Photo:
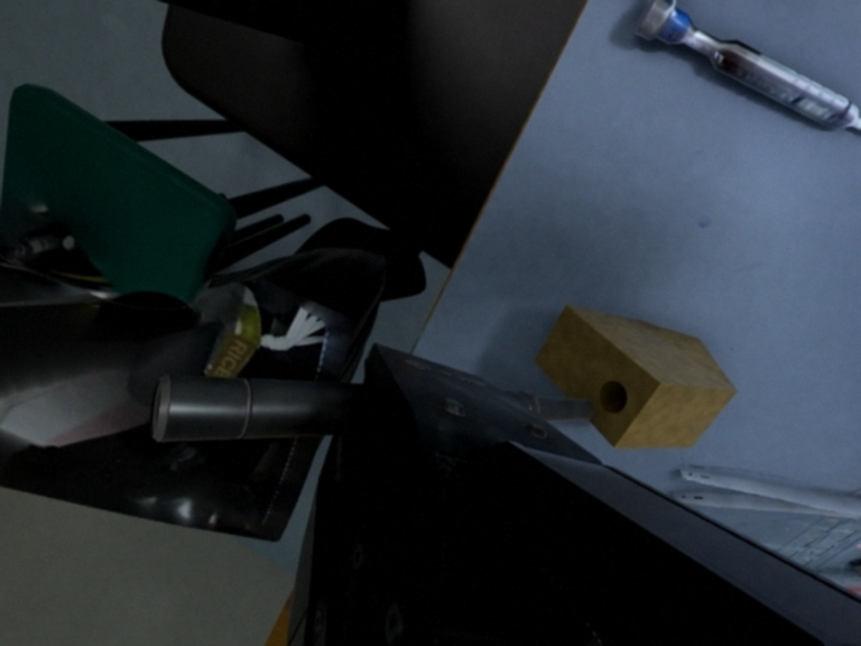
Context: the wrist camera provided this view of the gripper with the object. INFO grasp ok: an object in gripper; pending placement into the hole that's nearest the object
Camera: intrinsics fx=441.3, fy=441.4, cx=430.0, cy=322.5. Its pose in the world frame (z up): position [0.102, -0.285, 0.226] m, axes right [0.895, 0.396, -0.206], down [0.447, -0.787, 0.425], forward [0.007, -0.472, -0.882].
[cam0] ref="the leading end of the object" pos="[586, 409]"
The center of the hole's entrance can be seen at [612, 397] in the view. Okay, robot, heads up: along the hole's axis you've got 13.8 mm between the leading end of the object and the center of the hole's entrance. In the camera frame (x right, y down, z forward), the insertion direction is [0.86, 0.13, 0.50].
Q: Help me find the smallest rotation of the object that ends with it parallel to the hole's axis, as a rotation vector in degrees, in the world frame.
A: [3, -7, 4]
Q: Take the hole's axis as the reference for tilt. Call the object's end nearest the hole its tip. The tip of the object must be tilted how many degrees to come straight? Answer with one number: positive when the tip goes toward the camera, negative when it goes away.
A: +8.1°
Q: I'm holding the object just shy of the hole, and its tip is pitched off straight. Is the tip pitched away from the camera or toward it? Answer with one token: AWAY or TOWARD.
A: AWAY
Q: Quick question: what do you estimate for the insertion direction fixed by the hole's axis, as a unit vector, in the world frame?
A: [0.83, 0.00, -0.56]
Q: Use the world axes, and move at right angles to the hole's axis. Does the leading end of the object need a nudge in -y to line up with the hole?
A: no
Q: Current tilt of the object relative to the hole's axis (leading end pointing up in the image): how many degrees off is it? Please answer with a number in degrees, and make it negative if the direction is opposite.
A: 1.2
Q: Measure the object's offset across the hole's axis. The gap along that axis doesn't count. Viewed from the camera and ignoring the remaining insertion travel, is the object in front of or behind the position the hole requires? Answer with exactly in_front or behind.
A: in_front
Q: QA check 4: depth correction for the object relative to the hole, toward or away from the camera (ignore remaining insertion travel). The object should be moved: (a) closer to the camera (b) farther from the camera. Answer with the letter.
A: b
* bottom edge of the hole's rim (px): [612, 413]
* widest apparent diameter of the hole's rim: 33 px
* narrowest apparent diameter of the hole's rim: 28 px
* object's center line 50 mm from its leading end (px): [475, 409]
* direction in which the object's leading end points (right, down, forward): [0.78, 0.12, 0.62]
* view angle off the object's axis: 31.8 deg
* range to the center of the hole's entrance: 16.4 cm
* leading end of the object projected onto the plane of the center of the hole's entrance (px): [614, 410]
